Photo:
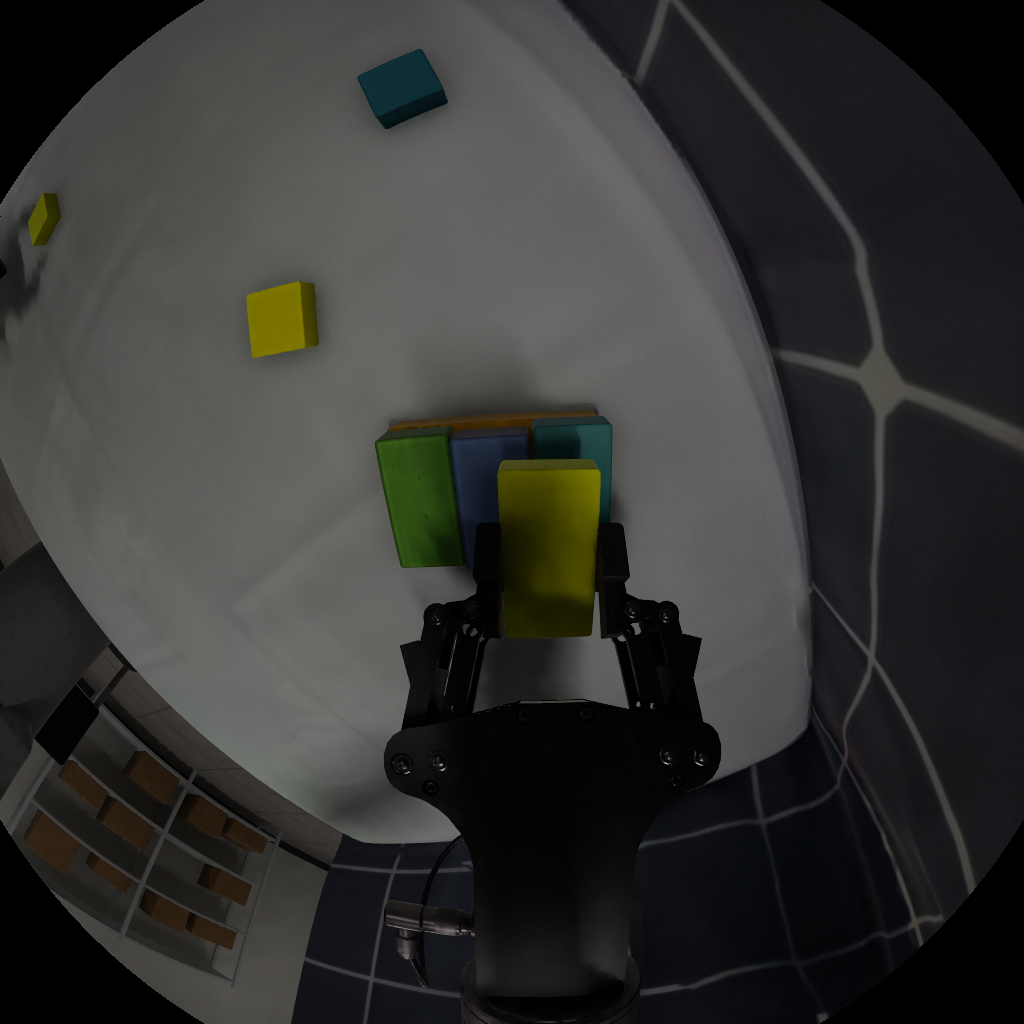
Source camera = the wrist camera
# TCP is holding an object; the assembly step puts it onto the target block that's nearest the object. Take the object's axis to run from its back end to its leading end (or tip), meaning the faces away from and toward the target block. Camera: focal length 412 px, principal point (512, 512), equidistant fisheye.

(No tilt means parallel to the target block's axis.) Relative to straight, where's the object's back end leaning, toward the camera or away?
It's leaning toward the camera.
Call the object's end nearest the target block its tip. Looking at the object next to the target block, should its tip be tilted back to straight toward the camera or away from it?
Its tip should be tilted back toward the camera.
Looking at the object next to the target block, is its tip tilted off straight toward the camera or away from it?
Its tip is tilted off away from the camera.
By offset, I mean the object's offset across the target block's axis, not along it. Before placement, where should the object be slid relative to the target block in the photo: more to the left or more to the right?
It should be slid more to the left.
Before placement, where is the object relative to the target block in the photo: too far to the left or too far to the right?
It's too far to the right.
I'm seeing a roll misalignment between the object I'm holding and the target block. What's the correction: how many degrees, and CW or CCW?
2° CCW
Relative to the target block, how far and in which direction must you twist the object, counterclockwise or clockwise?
Twist it 2° counterclockwise.
